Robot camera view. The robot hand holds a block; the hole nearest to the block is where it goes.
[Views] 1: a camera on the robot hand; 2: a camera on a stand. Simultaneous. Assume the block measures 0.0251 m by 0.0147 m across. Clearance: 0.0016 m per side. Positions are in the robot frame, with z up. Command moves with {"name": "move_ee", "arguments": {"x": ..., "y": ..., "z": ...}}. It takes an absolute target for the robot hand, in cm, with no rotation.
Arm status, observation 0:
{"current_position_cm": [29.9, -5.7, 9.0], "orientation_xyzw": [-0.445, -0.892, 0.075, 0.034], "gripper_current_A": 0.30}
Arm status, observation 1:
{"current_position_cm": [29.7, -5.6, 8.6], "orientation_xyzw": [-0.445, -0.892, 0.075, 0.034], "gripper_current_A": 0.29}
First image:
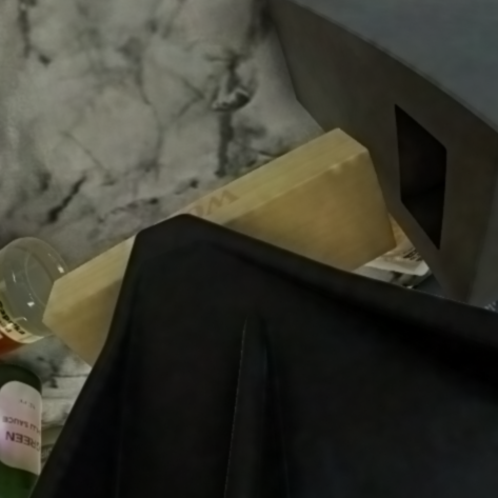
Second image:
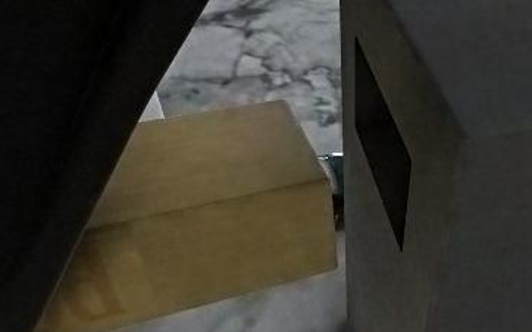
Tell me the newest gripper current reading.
0.29 A
